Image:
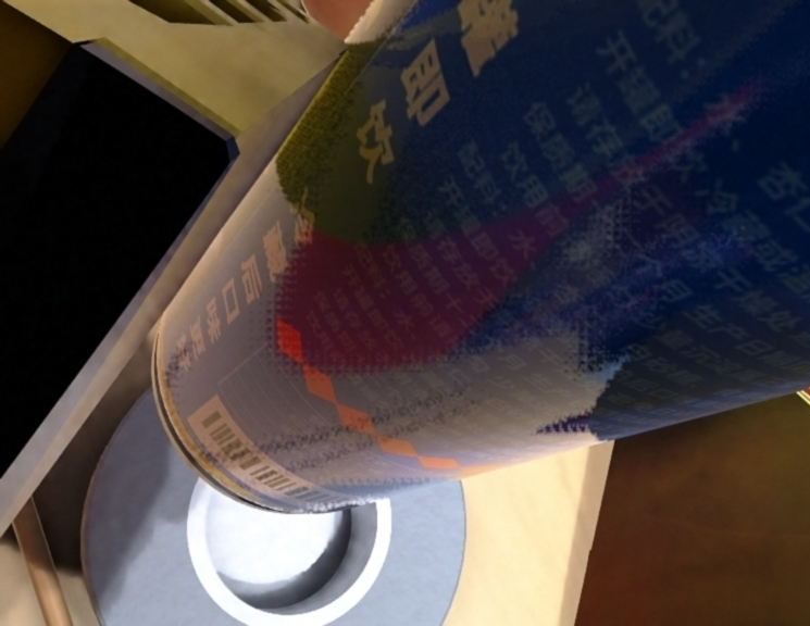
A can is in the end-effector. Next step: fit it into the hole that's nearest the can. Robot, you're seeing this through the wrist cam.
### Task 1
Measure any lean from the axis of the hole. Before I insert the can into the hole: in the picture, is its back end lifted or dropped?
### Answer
Lifted

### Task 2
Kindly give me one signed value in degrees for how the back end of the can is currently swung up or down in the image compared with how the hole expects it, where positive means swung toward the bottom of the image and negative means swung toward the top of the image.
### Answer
-4.0°

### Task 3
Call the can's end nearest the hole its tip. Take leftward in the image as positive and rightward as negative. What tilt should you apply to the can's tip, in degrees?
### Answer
-5.1°

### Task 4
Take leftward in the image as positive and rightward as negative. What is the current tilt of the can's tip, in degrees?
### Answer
5.1°

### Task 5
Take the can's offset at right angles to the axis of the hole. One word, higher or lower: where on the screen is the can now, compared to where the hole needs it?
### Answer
higher

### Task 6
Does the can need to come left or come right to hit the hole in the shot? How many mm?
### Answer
Right, 29.6 mm

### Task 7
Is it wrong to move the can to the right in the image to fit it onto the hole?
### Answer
No
